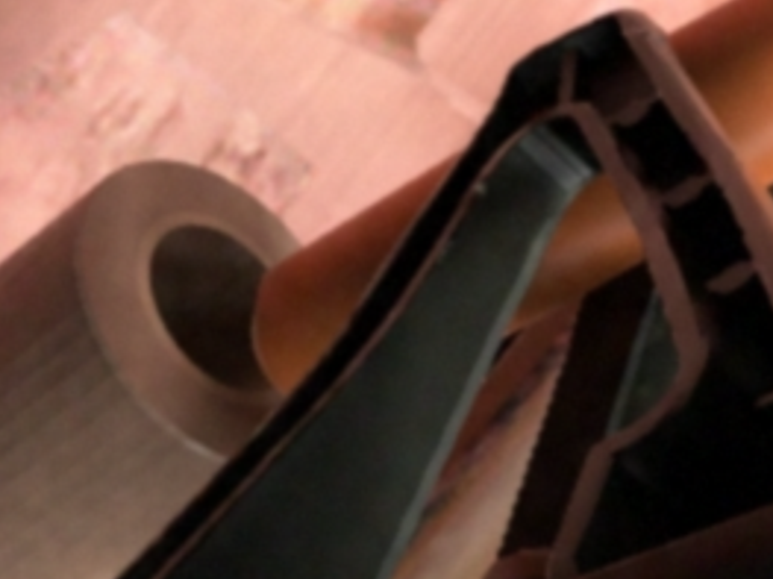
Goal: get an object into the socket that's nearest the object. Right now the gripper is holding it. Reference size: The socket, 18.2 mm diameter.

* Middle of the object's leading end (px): (283, 357)
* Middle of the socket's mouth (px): (225, 306)
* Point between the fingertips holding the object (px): (641, 115)
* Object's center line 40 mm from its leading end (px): (629, 157)
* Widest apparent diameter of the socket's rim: 189 px
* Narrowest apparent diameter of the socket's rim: 118 px
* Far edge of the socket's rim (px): (272, 274)
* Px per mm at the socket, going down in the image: 10.4
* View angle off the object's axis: 58.2 degrees
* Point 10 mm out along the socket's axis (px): (296, 253)
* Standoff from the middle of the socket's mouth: 2.5 mm
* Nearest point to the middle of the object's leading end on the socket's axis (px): (243, 293)
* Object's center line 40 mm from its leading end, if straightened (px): (598, 131)
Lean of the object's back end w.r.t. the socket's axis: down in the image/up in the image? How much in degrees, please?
Down, 5.0 degrees
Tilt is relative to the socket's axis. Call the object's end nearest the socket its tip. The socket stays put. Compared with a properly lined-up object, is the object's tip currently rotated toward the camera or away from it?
The tip is rotated 4.2° toward the camera.
